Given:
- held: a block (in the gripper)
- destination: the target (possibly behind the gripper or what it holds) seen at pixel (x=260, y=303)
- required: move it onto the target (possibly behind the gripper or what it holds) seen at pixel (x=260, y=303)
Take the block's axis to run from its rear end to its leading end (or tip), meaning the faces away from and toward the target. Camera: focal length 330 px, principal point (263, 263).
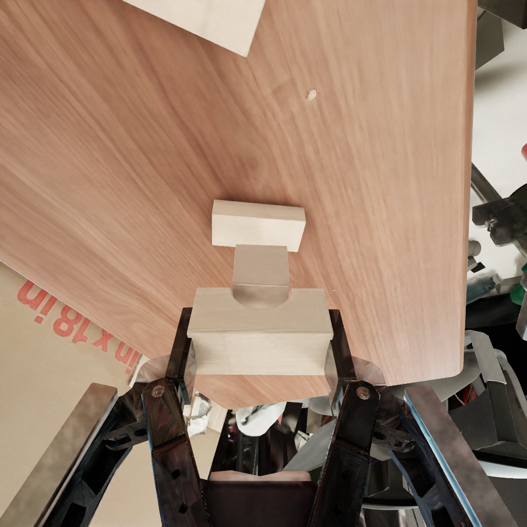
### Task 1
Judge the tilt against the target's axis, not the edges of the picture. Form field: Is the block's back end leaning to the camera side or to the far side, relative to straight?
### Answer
The back end leans 11° to the camera side.
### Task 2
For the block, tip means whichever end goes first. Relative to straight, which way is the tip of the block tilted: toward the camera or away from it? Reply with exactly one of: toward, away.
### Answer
away
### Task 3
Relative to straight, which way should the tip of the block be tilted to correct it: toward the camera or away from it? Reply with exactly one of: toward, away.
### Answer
toward
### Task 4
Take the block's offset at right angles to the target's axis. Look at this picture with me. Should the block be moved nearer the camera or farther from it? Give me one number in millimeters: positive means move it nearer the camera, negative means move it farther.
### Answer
-4.8 mm
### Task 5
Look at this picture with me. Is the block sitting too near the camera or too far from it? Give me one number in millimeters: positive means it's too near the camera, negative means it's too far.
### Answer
+4.8 mm
